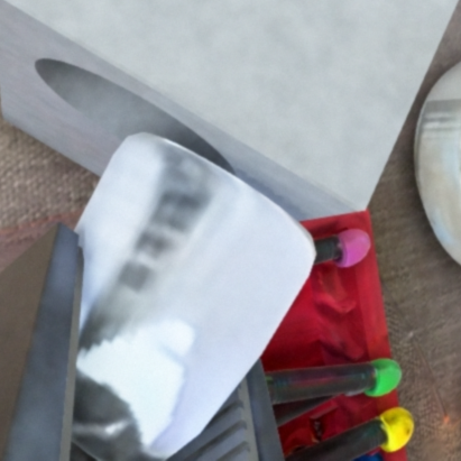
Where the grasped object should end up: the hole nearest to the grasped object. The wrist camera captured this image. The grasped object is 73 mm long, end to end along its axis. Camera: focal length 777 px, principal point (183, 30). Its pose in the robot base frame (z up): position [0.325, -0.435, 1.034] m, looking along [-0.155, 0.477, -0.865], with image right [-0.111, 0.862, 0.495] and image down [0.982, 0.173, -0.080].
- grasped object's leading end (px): (224, 187)
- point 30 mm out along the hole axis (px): (51, 264)
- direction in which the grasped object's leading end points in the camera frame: [0.52, -0.80, 0.28]
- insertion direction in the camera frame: [0.48, -0.81, 0.35]
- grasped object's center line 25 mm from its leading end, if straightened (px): (162, 305)
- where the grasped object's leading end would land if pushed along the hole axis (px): (227, 181)
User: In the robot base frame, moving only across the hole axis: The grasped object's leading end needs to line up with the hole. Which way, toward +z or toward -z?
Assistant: -z
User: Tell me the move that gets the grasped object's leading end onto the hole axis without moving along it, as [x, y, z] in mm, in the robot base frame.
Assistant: [-9.2, -18.9, -6.2]
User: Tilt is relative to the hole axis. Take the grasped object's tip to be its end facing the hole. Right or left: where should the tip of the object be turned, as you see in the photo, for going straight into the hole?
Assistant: left
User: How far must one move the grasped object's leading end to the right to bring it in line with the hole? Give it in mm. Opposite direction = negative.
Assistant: -21.5
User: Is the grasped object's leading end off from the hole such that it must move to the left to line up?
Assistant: yes
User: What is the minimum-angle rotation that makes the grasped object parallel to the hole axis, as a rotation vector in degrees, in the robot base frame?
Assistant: [-2, -4, 1]
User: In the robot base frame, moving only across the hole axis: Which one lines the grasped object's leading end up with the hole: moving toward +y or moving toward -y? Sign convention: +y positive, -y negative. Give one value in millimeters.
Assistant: -18.9
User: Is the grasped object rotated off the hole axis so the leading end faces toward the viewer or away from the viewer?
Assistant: toward
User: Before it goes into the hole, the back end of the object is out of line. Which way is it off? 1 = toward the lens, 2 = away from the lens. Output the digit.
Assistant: 2
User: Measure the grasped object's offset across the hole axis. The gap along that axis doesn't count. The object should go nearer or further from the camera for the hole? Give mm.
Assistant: Nearer, 4.1 mm.
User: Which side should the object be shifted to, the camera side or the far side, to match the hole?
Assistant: The camera side, 4.1 mm.
